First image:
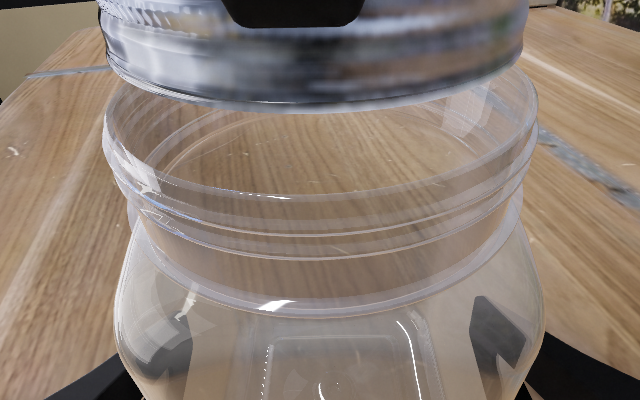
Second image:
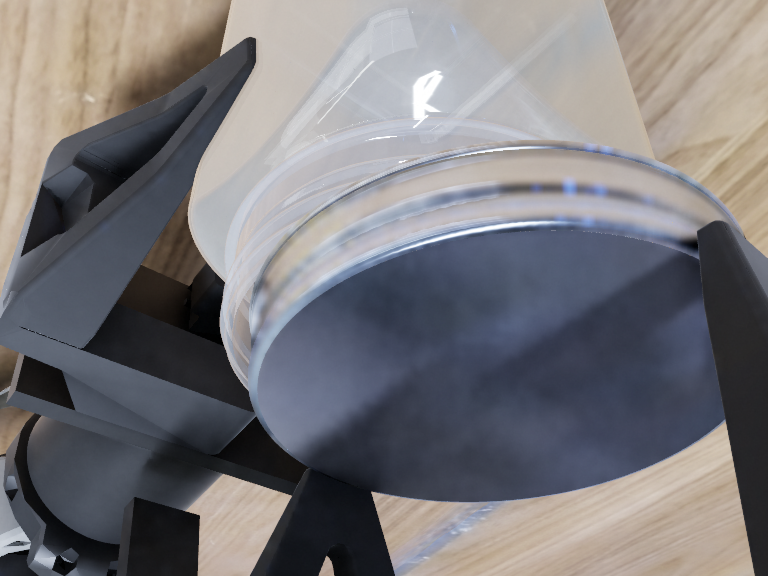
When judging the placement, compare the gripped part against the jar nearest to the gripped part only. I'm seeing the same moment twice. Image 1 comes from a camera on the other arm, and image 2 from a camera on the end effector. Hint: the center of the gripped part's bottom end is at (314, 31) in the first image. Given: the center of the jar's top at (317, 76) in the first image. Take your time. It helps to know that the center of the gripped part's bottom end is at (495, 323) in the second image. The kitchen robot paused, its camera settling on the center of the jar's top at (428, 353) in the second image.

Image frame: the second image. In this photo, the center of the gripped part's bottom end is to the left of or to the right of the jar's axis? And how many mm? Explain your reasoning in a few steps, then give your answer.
Leading end at (495, 323), jar at (428, 353)
Gap along the axis ≈ 3.6 mm
Pushed straight on, it lands at (493, 307)
Its miss has a component of 68.2 px to the right
Scale that way ≈ 5.38 px/mm
Offset = 68.2 / 5.38 = 12.7 mm
So: right, 12.7 mm
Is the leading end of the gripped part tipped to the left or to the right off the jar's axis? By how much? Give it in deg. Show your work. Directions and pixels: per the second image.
Leading end at (495, 323)
10 mm back along its center line: (501, 371)
If it were straight, that would be at (500, 370)
The difference has a component of 1.4 px to the right
At about 5.94 px/mm, that's 1.4 / 5.94 = 0.2 mm
Its rear end leans asin(0.2 / 10) = 1° that way, so its leading end points to the left
So: left, 1°
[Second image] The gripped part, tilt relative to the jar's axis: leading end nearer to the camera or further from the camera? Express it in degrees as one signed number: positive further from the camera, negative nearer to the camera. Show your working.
If it were straight, the gripped part would be seen about 53° from end-on
It's seen about 54° from end-on
Its rear end leans 54 - 53 = 1° further from the camera, so its leading end points nearer to the camera
So: -1
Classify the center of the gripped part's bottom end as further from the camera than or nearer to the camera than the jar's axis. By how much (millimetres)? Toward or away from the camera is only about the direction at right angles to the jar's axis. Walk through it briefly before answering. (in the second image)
The second image: leading end at (495, 323), jar at (428, 353)
The first image: leading end at (314, 31), jar at (317, 76)
Let g be the gap along the axis, d the offset away from the second image's camera, and s the offset to the right in the second image
s ≈ 12.7 mm
In the second image it looks -4.7 mm out along the axis: 0.82 g + 0.57 d - 0.03 s = -4.7
In the first image it looks 9.7 mm out along the axis: 0.94 g - 0.25 d + 0.25 s = 9.7
Solving: g = 3.6 mm, d = -12.7 mm
So: nearer, 12.7 mm
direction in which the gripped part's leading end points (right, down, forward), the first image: [0.02, 0.79, 0.61]
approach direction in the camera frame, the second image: [-0.01, -0.77, 0.64]
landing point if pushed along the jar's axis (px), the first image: (315, 47)
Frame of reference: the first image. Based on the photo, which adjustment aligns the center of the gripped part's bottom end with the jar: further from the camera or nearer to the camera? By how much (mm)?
nearer, 18.0 mm
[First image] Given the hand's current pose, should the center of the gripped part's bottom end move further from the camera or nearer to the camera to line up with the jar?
nearer
